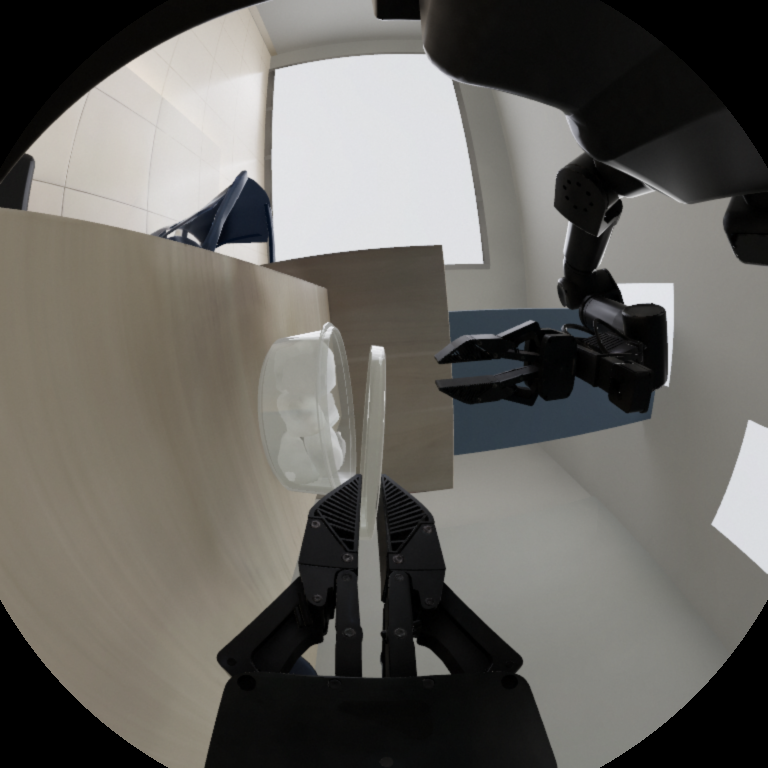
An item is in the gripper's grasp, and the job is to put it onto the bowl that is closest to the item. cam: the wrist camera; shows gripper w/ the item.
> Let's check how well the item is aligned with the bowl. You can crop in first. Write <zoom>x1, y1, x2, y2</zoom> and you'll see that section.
<zoom>140, 190, 560, 610</zoom>
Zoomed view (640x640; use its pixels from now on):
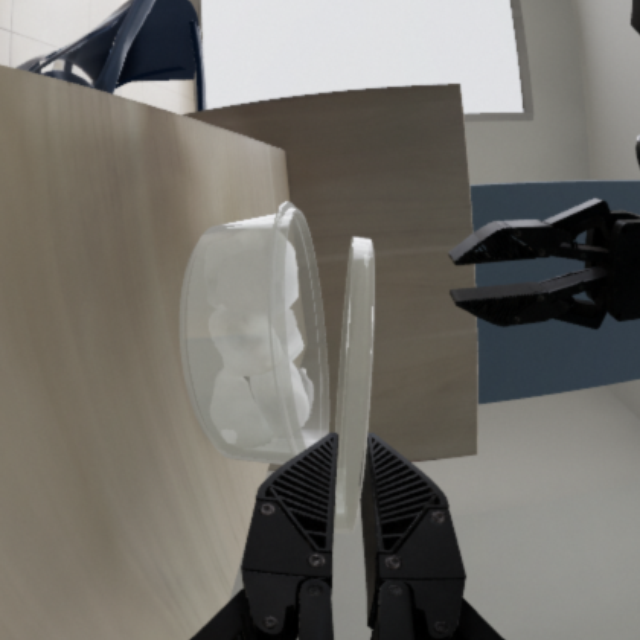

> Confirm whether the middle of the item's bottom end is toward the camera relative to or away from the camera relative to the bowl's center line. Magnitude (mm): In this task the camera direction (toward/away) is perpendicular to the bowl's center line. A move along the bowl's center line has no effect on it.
Hard to tell from this view: probably between 22.0 mm toward and 2.0 mm away. A closer look or another angle would help.

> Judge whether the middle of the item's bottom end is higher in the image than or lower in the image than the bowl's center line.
lower

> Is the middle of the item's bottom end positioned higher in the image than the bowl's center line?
no

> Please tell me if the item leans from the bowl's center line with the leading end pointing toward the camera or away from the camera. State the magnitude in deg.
6 degrees toward

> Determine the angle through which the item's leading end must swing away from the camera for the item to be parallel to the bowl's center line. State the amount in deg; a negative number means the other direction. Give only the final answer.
6

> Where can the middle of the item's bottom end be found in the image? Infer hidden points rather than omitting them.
(339, 384)

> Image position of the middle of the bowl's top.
(311, 338)

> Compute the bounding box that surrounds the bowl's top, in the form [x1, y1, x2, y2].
[283, 207, 329, 470]

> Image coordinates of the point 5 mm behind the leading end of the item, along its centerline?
(349, 385)

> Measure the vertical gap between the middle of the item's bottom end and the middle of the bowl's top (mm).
15.2

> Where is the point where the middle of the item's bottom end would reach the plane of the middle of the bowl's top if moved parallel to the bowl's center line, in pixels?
(311, 386)

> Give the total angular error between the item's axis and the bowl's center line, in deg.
11
